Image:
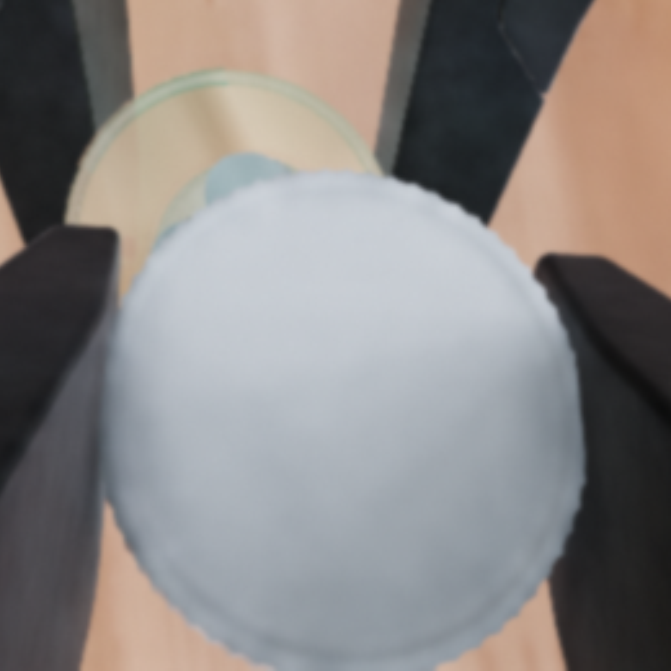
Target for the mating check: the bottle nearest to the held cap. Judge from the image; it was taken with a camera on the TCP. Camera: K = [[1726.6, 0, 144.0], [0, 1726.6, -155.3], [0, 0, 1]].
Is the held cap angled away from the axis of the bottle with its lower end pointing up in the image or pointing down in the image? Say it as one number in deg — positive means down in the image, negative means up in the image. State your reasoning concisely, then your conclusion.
Lower end at (331, 426)
10 mm back along its center line: (346, 399)
If it were straight, that would be at (335, 437)
The difference has a component of 38.6 px up in the image
At about 20.72 px/mm, that's 38.6 / 20.72 = 1.9 mm
Its rear end leans asin(1.9 / 10) = 11° that way, so its lower end points down in the image
Final answer: 11
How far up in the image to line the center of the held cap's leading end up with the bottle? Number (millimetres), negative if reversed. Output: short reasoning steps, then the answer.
Lower end at (331, 426), bottle at (228, 236)
Gap along the axis ≈ 18.3 mm
Pushed straight on, it lands at (324, 409)
Its miss has a component of 173.1 px down in the image
Scale that way ≈ 15.4 px/mm
Offset = 173.1 / 15.4 = 11.2 mm
Final answer: 11.2
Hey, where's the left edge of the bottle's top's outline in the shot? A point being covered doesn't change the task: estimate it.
(61, 237)
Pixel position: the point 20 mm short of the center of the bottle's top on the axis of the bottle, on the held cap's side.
(216, 220)
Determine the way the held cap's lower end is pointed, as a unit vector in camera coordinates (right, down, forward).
[0.02, 0.44, 0.90]
